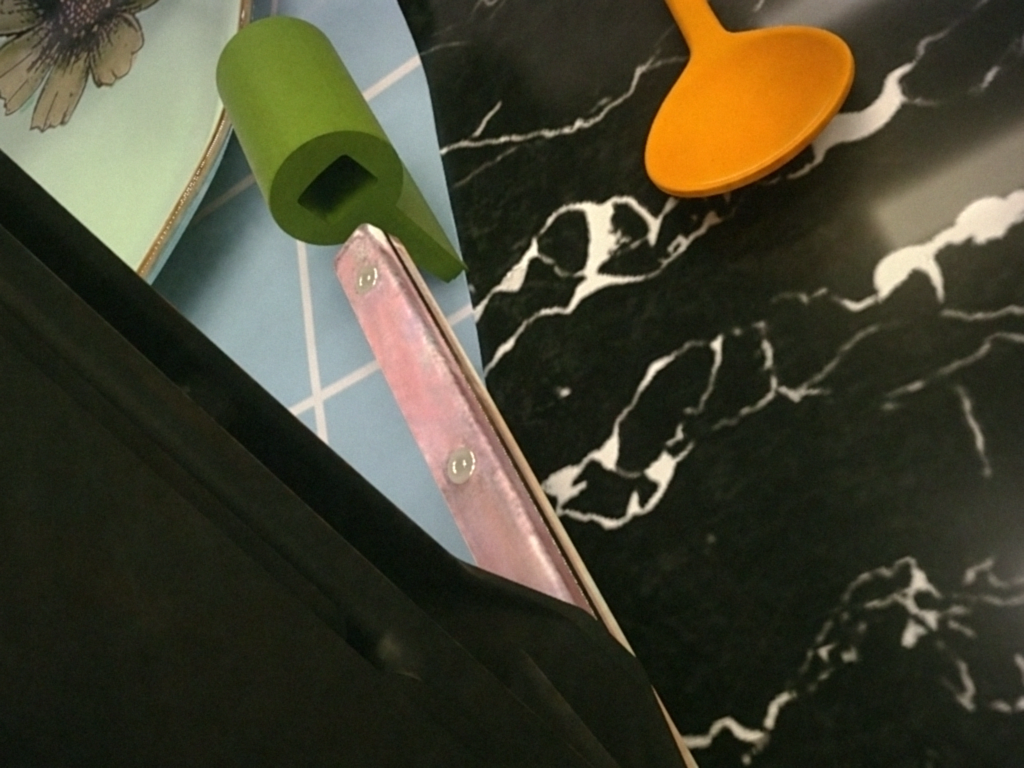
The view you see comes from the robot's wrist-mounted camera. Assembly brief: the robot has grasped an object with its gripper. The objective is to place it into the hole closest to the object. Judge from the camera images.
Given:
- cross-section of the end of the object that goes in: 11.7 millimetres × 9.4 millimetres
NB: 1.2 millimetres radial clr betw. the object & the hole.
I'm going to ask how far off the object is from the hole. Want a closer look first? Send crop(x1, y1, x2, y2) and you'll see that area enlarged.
crop(200, 90, 550, 440)
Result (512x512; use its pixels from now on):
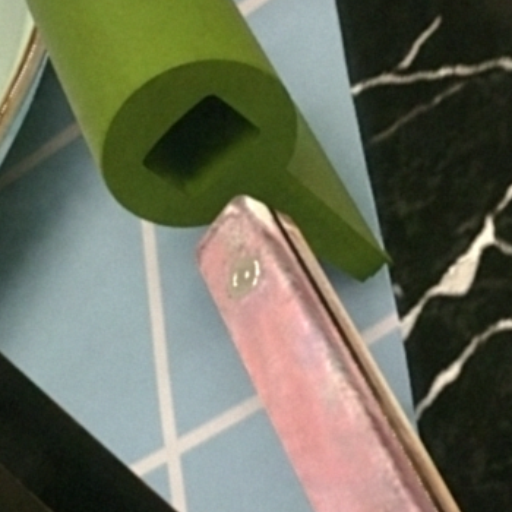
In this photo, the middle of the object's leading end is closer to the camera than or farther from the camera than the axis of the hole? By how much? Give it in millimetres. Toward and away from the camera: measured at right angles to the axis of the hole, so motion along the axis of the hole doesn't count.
0.3 mm closer
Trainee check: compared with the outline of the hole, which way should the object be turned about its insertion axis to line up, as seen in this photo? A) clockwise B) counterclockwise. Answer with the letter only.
A
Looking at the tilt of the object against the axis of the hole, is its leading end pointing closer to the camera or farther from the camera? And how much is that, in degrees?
0.4 degrees farther
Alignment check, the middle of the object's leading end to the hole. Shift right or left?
Right
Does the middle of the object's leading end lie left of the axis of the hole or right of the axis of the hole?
Left
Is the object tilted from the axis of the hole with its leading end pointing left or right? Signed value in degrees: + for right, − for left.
-0.5
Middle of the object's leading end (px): [238, 229]
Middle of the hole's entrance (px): [202, 147]
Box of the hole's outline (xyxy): [136, 89, 266, 201]
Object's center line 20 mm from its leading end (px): [290, 328]
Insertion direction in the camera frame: [-0.40, -0.69, 0.61]
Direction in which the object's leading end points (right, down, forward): [-0.40, -0.68, 0.61]
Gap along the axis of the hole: 18.2 mm
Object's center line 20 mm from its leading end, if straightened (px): [289, 329]
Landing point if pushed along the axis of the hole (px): [197, 147]
